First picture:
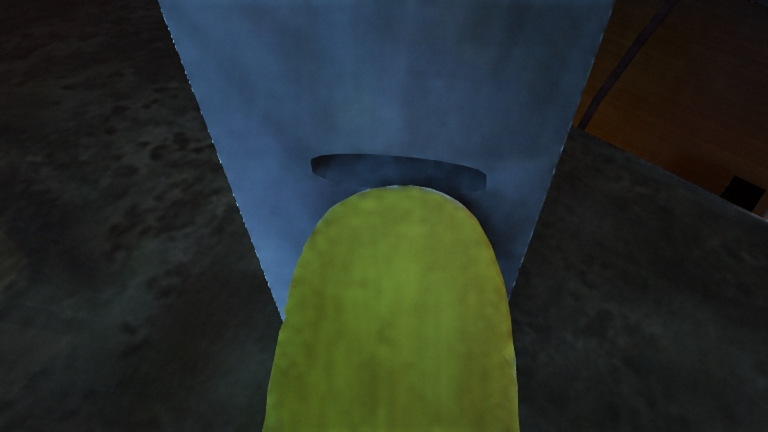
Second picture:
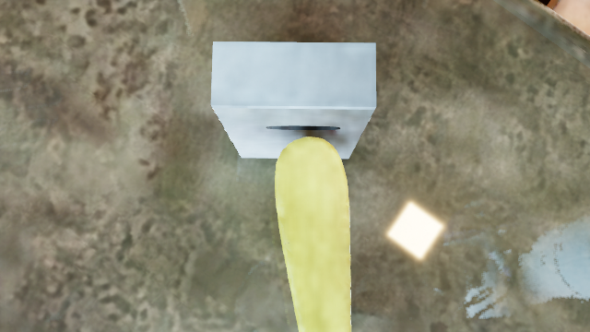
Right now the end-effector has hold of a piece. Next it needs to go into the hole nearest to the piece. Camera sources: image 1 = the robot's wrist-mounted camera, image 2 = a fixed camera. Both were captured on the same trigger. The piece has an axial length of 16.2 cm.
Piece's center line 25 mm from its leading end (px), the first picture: x=398, y=392
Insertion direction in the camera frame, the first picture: [0.16, -0.73, 0.66]
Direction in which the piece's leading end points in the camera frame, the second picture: [-0.12, -0.98, 0.13]
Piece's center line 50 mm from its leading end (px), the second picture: x=326, y=301
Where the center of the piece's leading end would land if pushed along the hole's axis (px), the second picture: x=305, y=127
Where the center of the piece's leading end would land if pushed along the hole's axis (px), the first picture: x=402, y=174
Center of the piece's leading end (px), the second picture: x=305, y=137

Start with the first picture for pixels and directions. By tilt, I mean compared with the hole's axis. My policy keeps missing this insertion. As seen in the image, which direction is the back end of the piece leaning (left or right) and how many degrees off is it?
Right, 8 degrees

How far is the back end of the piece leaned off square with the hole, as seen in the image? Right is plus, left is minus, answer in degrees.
8°
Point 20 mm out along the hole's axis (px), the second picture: x=302, y=192
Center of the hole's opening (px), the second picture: x=303, y=128
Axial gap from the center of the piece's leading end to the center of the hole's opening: 3 mm
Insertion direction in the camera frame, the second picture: [0.01, -0.99, 0.15]
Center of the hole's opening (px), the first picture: x=396, y=174
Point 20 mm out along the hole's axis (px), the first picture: x=368, y=307
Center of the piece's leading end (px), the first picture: x=398, y=189

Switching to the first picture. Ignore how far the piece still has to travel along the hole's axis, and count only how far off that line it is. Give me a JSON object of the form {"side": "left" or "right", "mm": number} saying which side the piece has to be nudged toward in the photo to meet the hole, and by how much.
{"side": "left", "mm": 1}
